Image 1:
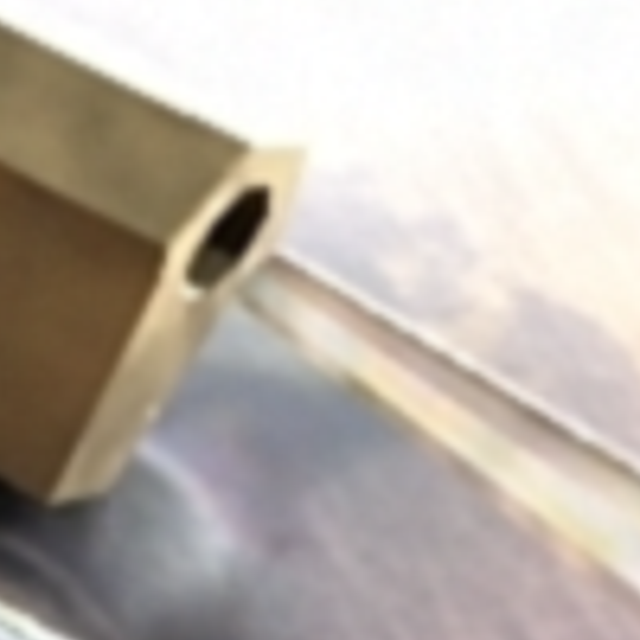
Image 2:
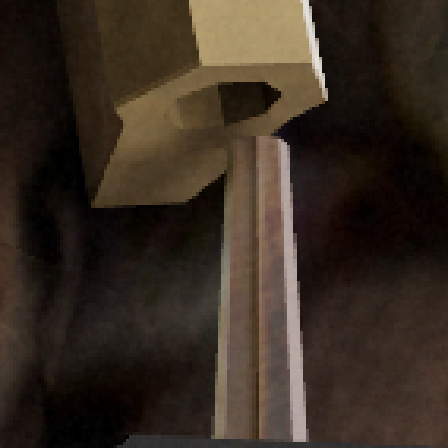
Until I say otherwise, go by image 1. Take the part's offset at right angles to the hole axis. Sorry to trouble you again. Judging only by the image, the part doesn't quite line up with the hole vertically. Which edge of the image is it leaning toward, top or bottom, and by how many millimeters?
Bottom, 1.3 mm

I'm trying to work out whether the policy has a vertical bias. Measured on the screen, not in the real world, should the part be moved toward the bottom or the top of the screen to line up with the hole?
Top

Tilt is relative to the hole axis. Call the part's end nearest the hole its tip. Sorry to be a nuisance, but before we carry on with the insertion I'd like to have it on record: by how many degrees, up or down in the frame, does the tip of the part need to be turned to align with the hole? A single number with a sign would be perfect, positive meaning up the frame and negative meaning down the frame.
-6°

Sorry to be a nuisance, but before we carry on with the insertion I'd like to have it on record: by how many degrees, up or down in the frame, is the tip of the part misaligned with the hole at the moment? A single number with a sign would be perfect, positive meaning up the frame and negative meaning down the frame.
+6°

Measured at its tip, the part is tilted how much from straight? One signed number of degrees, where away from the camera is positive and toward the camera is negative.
+8°

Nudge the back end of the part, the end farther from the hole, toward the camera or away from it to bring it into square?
Away from it

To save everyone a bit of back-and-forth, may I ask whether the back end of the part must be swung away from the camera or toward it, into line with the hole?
Away

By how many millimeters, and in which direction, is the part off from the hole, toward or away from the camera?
4.4 mm away from the camera

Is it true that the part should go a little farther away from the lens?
No
